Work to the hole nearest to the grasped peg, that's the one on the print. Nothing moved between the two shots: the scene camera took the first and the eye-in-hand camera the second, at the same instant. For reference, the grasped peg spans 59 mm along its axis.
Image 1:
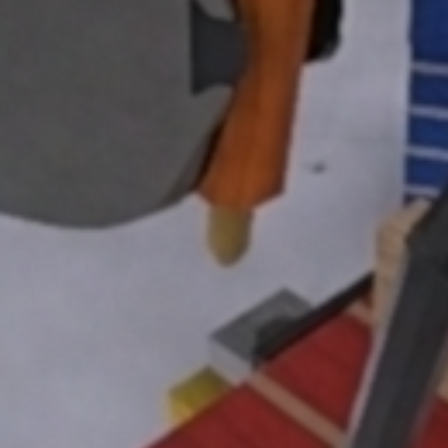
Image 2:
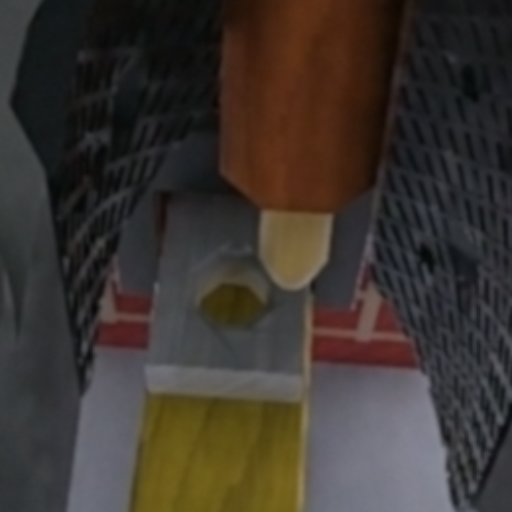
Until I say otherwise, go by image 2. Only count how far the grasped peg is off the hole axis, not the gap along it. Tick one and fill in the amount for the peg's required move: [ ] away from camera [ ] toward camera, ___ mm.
Away from camera, 6 mm
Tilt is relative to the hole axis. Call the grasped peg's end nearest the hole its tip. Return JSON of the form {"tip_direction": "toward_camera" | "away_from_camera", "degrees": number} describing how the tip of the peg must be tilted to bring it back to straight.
{"tip_direction": "away_from_camera", "degrees": 11}
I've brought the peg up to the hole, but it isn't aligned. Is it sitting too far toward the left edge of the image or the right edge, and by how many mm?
The right edge, 6 mm
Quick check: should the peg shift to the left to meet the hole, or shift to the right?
It should shift to the left.
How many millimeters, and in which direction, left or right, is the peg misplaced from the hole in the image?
6 mm, right
